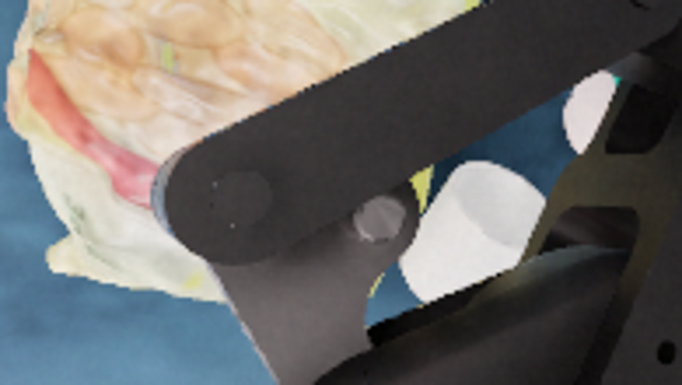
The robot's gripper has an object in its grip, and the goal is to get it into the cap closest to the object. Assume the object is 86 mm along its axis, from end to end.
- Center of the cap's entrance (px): x=506, y=204
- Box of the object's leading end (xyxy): [562, 95, 629, 179]
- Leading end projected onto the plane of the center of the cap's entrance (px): x=523, y=229
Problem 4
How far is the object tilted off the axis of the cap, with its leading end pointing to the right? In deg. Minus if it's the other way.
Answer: -15
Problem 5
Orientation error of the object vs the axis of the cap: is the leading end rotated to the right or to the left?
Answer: Left
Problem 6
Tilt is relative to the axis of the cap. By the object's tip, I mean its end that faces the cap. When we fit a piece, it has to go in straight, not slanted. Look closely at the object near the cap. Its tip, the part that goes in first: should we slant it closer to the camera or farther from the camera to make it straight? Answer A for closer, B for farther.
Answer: A
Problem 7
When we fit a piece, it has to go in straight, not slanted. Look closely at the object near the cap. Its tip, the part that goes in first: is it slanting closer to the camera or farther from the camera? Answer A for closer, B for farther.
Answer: B
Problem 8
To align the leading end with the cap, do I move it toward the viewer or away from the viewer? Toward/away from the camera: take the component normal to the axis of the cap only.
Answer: Away
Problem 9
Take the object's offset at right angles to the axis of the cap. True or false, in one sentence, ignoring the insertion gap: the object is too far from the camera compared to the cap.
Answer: False, it is not too far from the camera.
